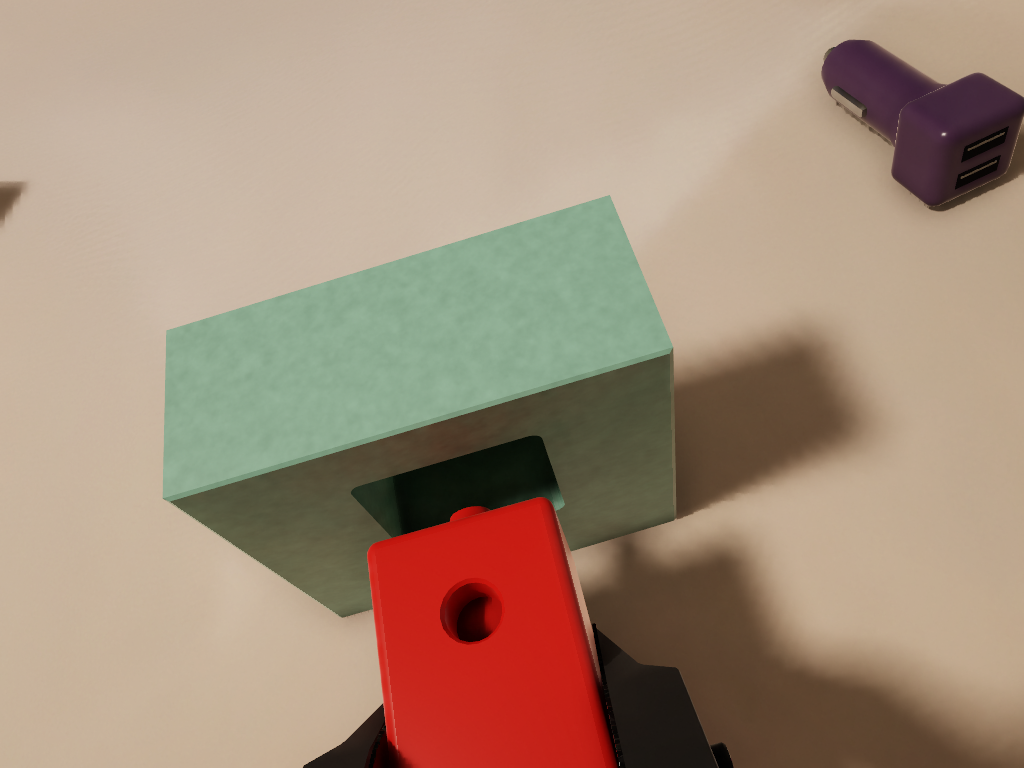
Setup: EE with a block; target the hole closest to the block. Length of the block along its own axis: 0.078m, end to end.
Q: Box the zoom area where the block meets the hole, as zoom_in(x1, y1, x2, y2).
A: zoom_in(210, 258, 720, 768)
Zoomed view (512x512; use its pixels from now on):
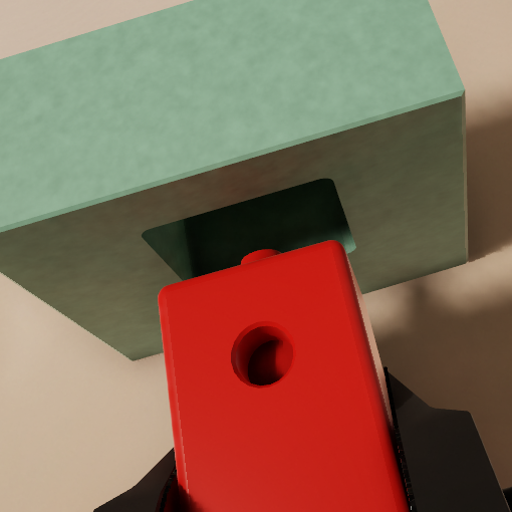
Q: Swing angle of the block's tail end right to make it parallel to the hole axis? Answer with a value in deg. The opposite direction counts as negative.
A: 1
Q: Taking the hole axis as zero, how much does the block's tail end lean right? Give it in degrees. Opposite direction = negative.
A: -1
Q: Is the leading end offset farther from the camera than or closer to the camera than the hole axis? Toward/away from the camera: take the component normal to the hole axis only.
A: farther
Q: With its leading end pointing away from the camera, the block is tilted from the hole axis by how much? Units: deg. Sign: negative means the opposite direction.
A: 1
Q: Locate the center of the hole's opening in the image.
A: (257, 242)
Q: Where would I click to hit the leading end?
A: (260, 254)
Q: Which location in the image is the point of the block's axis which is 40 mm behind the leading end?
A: (300, 460)
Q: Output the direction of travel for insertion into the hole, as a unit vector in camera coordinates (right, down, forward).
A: [-0.22, -0.82, 0.53]
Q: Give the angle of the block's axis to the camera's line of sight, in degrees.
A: 65°
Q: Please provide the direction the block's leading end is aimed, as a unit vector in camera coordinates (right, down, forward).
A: [-0.20, -0.81, 0.55]
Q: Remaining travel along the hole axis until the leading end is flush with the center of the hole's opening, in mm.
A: 2 mm
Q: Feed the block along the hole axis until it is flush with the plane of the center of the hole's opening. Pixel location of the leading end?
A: (259, 247)
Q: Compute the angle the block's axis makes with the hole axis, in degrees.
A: 1°
